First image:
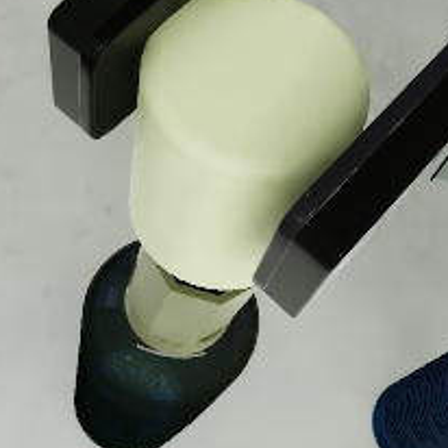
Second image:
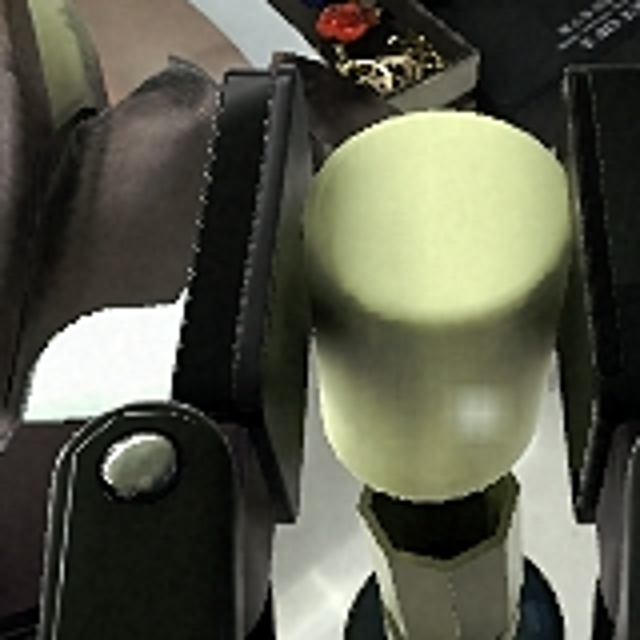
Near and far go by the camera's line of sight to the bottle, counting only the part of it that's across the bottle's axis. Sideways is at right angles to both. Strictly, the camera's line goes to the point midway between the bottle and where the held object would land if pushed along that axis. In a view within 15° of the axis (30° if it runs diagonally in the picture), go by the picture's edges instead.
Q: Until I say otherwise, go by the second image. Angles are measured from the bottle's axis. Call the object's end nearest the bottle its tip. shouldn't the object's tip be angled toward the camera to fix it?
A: yes
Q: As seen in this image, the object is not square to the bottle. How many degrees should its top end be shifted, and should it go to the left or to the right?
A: 4 degrees, to the left
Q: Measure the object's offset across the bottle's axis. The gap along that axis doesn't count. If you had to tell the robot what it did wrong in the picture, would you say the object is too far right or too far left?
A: I'd say it's too far right.
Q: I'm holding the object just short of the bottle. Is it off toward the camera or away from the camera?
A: It's off away from the camera.
